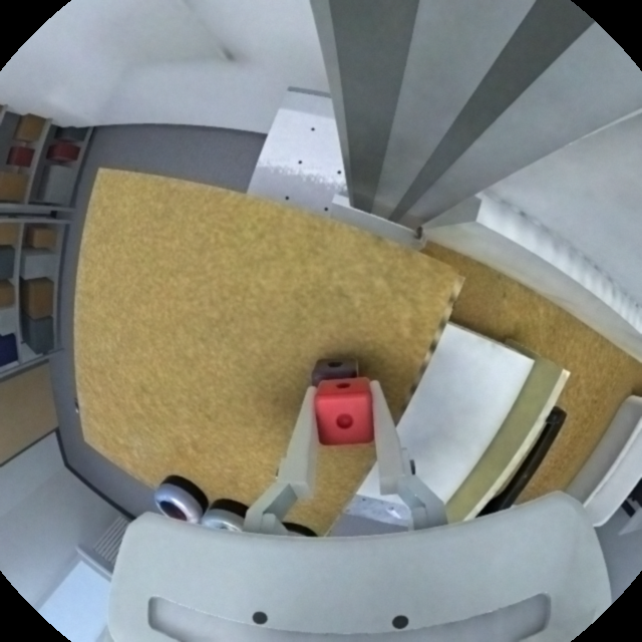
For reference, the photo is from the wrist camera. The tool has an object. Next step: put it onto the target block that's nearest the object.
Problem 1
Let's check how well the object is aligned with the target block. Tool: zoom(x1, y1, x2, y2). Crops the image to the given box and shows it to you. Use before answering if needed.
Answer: zoom(310, 320, 430, 440)
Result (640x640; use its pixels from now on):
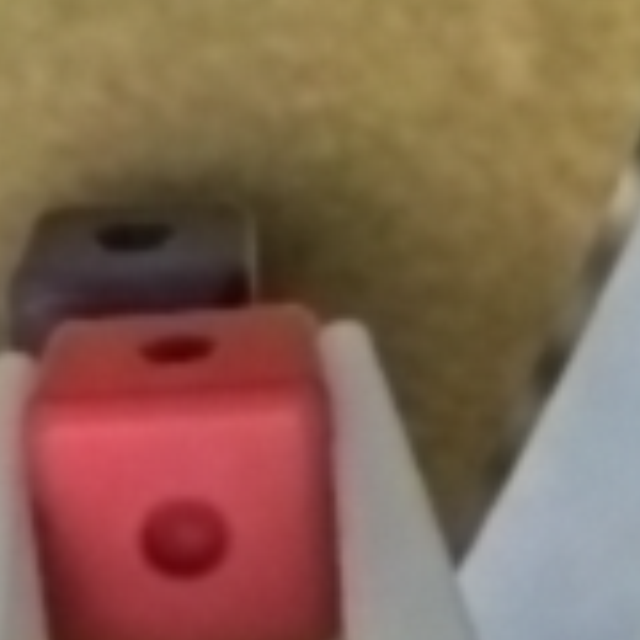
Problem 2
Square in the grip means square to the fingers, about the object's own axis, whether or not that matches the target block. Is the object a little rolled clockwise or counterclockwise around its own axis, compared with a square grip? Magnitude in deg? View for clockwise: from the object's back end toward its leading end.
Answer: 1.3° clockwise
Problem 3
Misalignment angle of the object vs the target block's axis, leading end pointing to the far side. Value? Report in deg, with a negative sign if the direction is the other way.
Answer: 7.0
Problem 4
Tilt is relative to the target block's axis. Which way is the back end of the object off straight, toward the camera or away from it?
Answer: Toward the camera, by 7.0°.
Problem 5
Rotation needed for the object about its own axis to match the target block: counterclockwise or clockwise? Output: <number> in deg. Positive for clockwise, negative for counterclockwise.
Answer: 2.0
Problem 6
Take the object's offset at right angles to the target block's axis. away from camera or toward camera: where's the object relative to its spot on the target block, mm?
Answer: toward camera, 3.8 mm
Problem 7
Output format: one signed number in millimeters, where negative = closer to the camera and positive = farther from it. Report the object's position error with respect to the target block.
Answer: -3.8
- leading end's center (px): (192, 430)
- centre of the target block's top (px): (132, 393)
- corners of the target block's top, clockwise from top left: (4, 288), (246, 279), (254, 491), (26, 495)
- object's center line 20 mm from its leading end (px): (188, 492)
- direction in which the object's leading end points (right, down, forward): [0.11, -0.08, 0.99]
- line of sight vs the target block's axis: 27.0°
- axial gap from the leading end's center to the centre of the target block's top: 15.8 mm
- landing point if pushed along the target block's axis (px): (197, 377)
